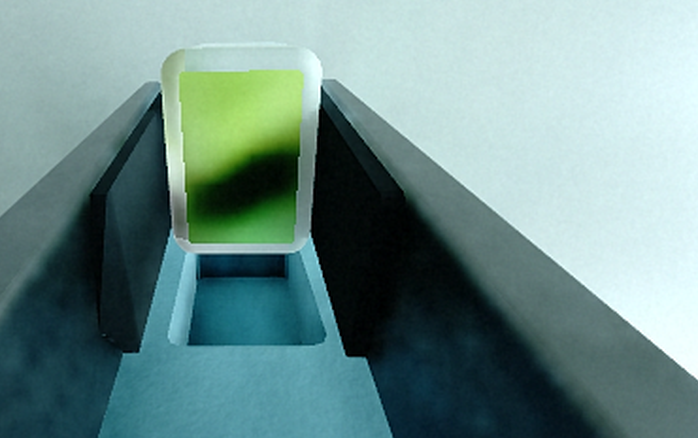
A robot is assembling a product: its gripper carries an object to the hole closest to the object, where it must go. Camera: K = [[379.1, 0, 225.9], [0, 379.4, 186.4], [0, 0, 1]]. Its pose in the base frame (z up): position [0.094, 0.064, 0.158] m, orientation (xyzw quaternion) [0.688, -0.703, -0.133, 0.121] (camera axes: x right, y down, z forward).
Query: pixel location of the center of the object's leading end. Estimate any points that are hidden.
(240, 203)
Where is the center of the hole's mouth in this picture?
(243, 264)
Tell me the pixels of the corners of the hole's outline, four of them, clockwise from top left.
(194, 218), (288, 216), (330, 345), (165, 346)
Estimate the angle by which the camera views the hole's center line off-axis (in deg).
58°
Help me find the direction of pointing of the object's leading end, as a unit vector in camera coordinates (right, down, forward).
[0.02, 0.93, 0.37]
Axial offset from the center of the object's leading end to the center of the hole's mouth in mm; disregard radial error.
17.0 mm
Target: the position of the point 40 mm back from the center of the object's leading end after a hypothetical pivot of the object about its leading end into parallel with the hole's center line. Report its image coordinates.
(238, 59)
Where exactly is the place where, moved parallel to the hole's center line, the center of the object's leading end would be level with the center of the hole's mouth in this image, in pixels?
(240, 254)
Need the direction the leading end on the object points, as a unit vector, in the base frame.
[-1.00, 0.01, -0.02]
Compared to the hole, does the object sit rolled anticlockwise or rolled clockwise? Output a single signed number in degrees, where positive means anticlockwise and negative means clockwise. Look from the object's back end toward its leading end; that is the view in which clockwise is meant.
-1
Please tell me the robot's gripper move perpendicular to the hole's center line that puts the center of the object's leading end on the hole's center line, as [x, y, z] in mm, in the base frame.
[0.0, -0.7, 5.7]
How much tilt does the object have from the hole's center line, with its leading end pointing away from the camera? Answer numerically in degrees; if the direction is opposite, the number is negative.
1
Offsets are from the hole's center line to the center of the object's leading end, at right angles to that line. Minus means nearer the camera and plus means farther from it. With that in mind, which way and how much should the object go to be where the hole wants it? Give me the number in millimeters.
-5.7 mm
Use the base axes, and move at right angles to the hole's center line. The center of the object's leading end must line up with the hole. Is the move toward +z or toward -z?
+z
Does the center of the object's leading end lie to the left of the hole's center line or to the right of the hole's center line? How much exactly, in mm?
left, 0.8 mm
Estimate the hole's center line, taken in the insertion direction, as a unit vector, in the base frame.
[-1.00, 0.00, 0.00]
